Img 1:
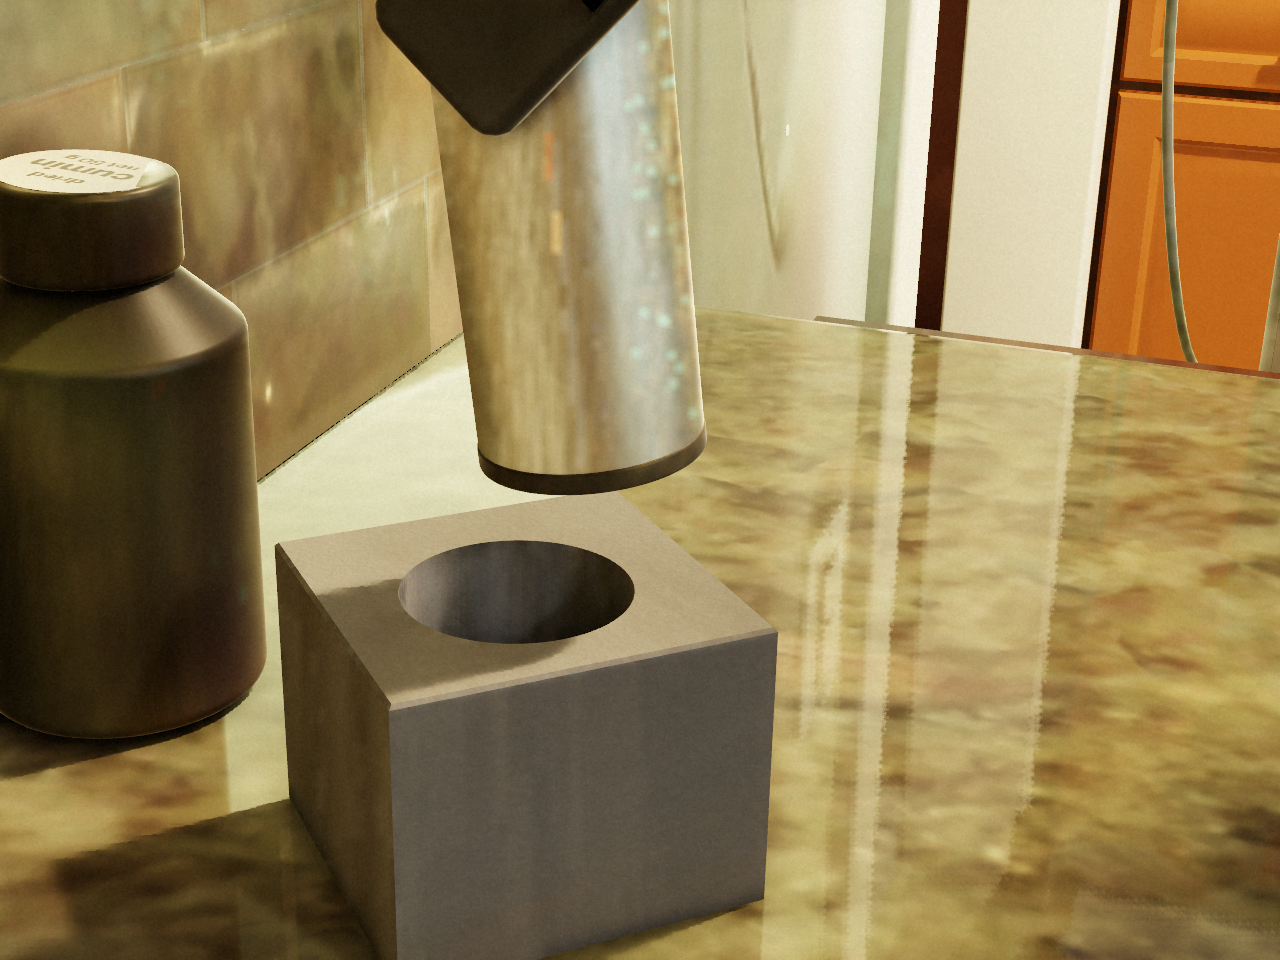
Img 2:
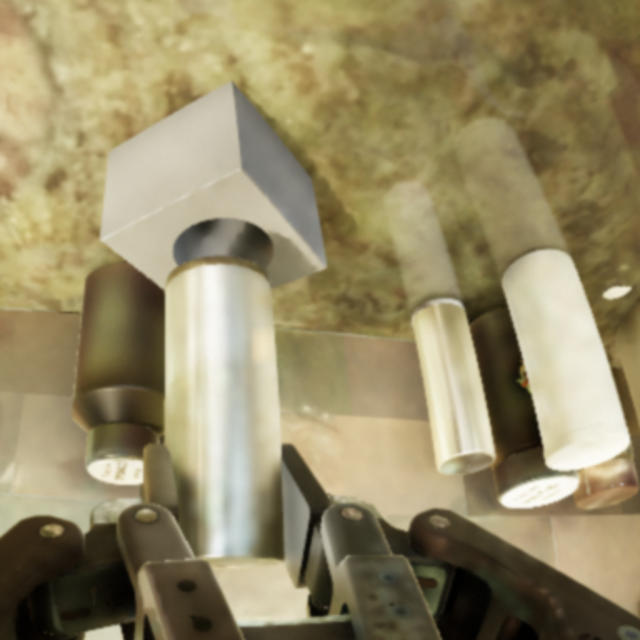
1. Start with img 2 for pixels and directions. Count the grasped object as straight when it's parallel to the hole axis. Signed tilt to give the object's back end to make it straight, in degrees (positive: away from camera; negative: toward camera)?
-7°
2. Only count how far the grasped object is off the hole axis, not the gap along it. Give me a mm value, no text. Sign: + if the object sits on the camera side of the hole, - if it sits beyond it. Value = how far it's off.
10
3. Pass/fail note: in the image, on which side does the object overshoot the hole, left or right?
Left
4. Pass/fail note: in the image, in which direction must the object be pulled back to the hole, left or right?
Right
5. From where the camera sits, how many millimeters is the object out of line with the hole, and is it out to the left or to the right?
2 mm, to the left
